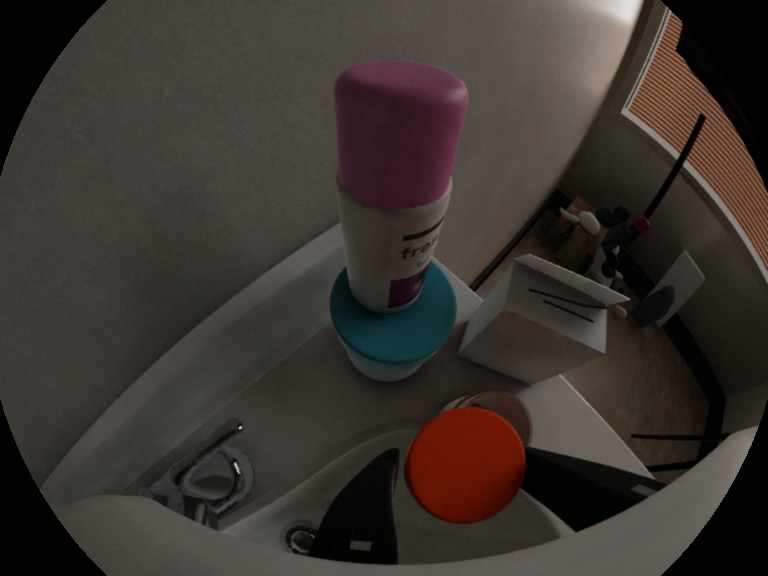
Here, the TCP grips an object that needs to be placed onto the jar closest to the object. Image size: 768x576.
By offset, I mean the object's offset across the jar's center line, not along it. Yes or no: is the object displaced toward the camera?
Yes
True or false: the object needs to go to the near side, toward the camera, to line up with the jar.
False
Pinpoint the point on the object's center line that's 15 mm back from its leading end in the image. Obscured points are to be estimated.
(468, 464)
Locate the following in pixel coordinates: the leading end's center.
(460, 466)
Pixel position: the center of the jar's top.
(495, 432)
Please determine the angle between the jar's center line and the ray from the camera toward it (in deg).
25°
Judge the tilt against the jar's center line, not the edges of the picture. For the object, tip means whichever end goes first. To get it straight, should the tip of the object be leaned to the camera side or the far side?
Lean it 5° to the camera side.
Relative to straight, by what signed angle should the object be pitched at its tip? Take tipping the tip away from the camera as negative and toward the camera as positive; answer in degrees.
+5°
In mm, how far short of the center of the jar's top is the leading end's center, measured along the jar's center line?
16 mm
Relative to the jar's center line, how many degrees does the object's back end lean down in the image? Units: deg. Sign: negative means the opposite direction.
-10
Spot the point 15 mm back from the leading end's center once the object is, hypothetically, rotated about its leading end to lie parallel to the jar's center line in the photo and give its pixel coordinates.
(470, 470)
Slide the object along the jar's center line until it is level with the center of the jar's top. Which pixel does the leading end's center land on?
(451, 463)
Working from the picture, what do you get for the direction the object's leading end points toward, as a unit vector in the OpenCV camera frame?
[0.00, 0.64, 0.77]
